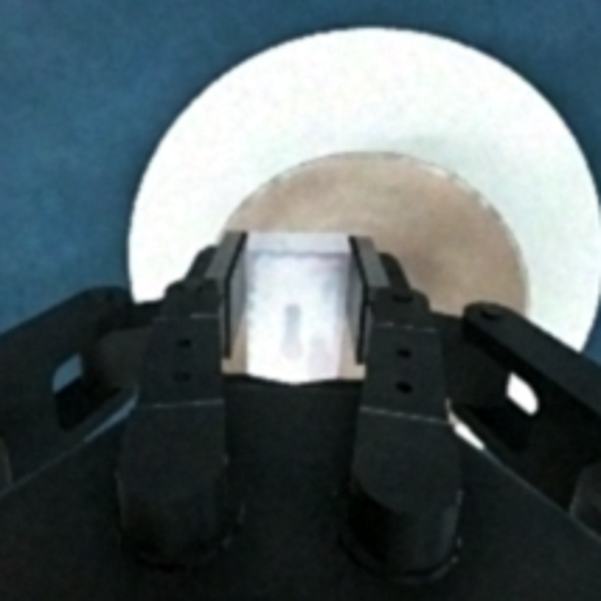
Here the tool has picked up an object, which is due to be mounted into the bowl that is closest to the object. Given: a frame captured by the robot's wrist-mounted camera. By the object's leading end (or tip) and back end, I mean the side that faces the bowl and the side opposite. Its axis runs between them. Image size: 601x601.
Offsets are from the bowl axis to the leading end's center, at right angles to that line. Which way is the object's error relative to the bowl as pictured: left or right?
Left

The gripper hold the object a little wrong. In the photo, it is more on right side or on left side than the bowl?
Left side

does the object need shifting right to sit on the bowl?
yes

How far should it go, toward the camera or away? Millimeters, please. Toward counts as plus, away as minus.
-11.4 mm

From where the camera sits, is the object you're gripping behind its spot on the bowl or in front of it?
In front

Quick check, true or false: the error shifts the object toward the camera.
True

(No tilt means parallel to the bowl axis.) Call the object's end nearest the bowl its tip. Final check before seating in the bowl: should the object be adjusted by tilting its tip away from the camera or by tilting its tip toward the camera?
It should be adjusted by tilting its tip 14° away from the camera.

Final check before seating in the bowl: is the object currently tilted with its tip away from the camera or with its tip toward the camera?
It is tilted with its tip 14° toward the camera.

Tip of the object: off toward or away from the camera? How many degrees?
Toward, 14°
